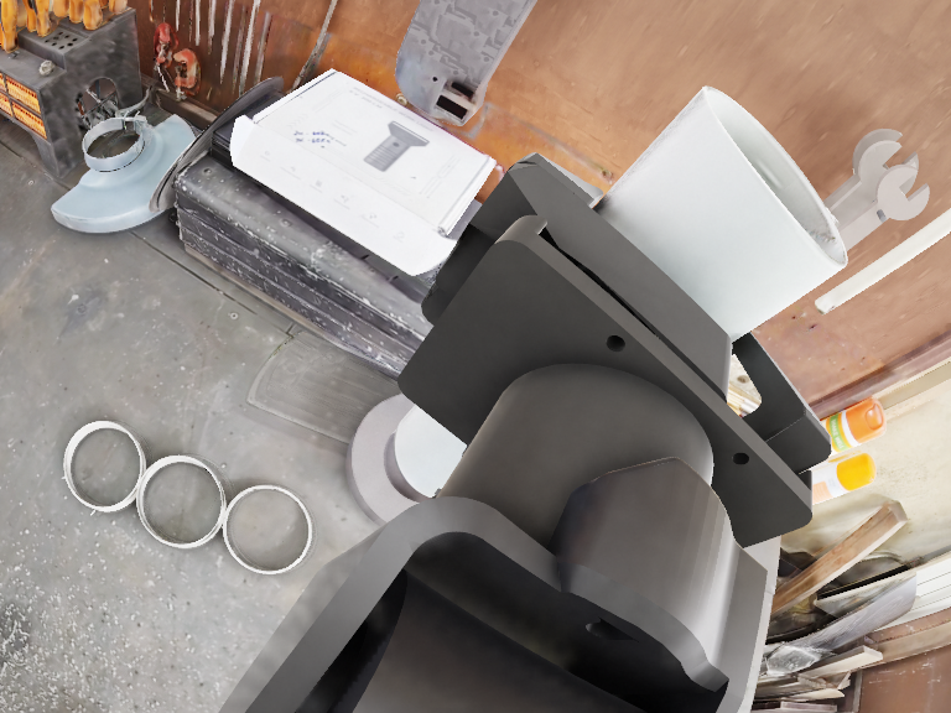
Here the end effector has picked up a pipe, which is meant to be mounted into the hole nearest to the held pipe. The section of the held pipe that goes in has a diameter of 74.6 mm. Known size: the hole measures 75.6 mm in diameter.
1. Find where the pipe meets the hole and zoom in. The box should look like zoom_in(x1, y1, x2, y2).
zoom_in(320, 330, 550, 560)
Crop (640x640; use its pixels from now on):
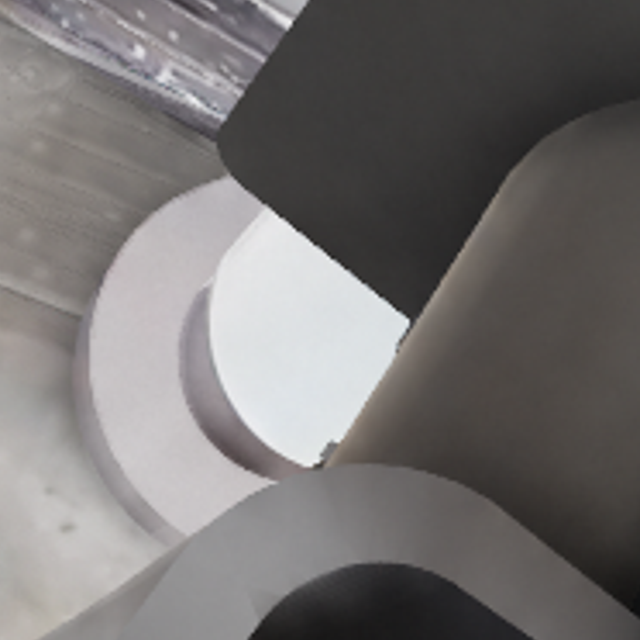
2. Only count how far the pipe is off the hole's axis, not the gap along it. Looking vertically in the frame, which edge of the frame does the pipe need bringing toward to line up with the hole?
The top edge
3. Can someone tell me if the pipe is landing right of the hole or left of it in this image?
It's landing left of it.
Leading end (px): (333, 338)
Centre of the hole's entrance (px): (292, 365)
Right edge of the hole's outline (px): (402, 378)
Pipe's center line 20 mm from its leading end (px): (361, 316)
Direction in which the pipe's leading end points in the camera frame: [-0.43, 0.45, 0.79]
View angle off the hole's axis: 23°
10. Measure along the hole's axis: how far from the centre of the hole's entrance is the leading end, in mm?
Can't tell exactly from this far: probably 42 to 87 mm. A closer look would settle it.
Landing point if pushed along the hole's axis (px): (265, 386)
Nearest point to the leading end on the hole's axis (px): (362, 314)
